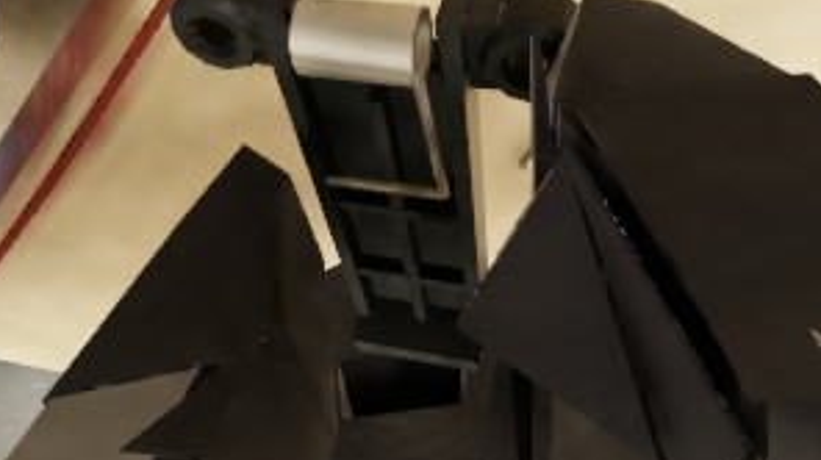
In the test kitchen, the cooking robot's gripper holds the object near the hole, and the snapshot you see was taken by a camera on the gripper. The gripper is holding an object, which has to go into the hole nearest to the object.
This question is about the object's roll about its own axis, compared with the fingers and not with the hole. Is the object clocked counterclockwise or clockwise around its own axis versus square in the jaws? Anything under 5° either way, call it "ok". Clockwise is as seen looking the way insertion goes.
clockwise

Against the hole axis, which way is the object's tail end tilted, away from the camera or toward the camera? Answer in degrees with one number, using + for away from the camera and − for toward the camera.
-1

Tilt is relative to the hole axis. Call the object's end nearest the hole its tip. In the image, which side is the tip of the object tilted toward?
Right

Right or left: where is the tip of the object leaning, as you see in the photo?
right

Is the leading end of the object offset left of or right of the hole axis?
right

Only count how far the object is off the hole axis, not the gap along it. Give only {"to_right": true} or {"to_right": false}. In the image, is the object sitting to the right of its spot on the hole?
{"to_right": true}

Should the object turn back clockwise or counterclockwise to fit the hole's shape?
counterclockwise

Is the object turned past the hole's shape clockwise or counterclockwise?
clockwise
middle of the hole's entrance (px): (403, 380)
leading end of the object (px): (424, 334)
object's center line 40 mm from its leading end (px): (373, 97)
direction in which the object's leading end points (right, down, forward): [0.09, 0.56, 0.82]
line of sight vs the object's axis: 28°
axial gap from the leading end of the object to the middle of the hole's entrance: 11.8 mm
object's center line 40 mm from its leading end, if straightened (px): (406, 87)
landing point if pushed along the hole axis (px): (427, 377)
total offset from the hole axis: 3.2 mm
